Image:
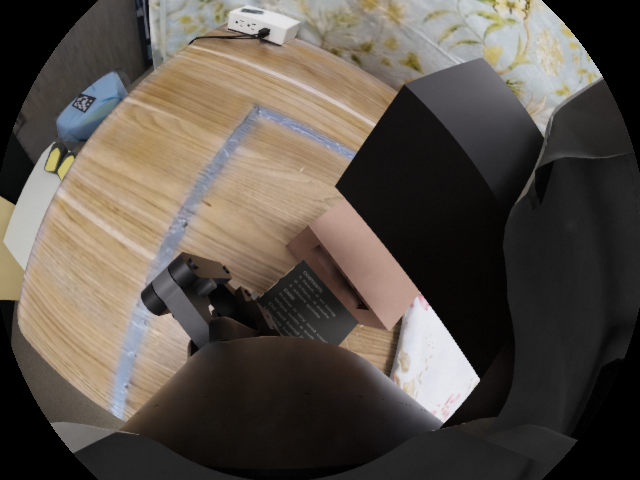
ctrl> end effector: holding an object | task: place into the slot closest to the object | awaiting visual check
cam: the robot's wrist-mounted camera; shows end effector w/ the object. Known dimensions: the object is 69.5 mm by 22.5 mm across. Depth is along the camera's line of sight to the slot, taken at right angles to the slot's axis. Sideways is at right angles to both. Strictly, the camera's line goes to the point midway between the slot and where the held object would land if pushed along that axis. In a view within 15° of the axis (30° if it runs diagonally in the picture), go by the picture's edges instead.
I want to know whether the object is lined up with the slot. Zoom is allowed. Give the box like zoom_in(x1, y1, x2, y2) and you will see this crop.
zoom_in(250, 220, 410, 380)
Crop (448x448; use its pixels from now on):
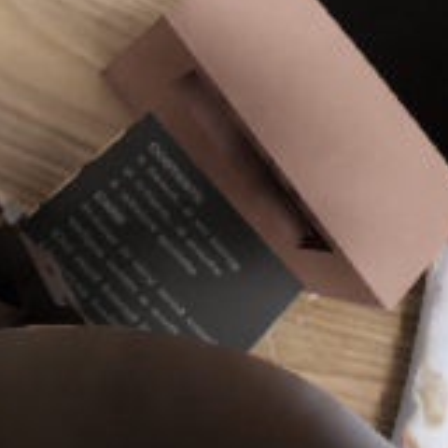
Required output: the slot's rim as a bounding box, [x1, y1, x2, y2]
[168, 68, 334, 252]
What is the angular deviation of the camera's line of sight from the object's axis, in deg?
71°
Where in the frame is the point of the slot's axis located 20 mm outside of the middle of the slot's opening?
(204,209)
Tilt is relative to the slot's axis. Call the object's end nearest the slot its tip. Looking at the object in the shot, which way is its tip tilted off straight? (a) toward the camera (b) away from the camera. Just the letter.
b
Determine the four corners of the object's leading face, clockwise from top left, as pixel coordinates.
(129,125), (150,110), (306,286), (271,284)
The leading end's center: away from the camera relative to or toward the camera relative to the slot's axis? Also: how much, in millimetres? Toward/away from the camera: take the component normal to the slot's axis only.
Unclear from this view: probably between 11 mm toward and 0 mm. I'd look again from closer, or from another side.
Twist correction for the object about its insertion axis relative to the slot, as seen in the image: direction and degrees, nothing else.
clockwise 3°
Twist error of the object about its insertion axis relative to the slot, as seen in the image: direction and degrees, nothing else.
counterclockwise 3°
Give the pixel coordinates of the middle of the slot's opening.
(250,167)
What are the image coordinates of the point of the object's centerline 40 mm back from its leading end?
(121,299)
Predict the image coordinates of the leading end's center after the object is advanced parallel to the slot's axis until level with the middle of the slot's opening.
(254,169)
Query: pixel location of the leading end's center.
(216,205)
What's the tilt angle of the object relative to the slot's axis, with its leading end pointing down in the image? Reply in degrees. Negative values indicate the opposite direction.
-3
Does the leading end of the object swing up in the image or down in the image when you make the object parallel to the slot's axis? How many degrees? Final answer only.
Down, 3°
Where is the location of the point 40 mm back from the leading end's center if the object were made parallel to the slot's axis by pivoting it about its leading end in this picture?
(115,294)
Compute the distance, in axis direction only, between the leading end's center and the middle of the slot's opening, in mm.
17 mm
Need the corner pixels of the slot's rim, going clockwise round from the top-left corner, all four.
(168,83), (194,68), (334,252), (295,248)
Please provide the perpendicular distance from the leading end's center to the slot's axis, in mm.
2 mm
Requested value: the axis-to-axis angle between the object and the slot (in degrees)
4°
